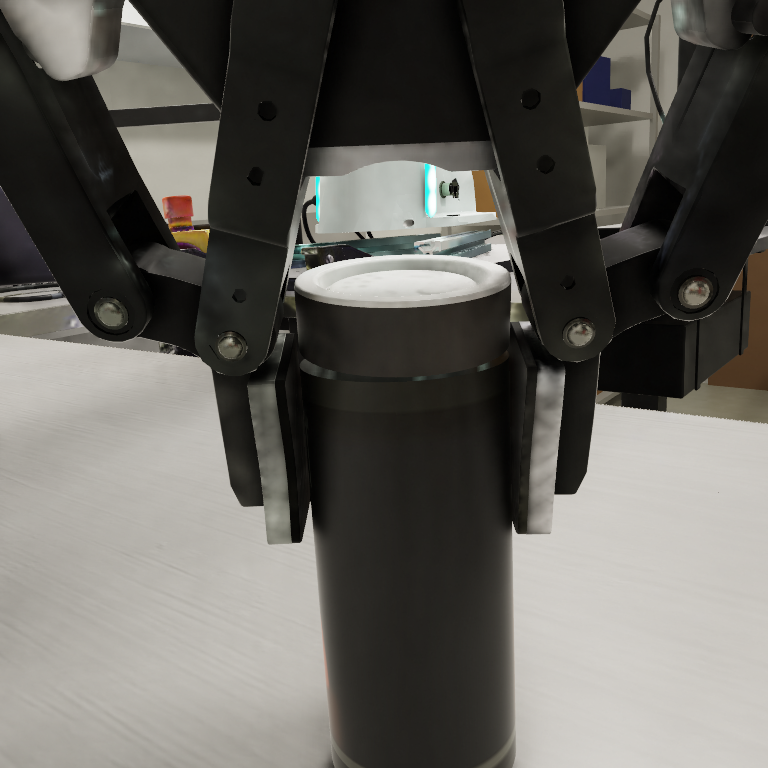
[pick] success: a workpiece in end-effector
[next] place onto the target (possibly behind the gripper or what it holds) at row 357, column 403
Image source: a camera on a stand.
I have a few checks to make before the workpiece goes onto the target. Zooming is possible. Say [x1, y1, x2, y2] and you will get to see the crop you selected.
[260, 70, 630, 440]
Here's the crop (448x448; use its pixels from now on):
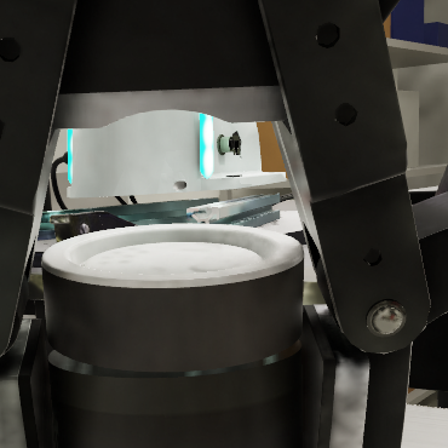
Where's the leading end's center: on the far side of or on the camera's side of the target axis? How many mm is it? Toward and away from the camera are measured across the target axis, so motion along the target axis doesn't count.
0.5 mm to the far side
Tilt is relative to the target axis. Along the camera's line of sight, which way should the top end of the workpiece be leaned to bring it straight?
Away from the camera
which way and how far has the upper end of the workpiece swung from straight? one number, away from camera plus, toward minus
-7°
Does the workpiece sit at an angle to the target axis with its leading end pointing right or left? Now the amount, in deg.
1° left
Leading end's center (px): (174, 328)
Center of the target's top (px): (174, 347)
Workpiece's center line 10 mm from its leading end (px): (172, 267)
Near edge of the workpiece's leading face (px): (176, 372)
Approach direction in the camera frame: [0.06, 0.97, 0.24]
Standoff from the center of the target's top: 3.0 mm
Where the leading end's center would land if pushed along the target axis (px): (175, 347)
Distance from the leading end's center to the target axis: 0.6 mm
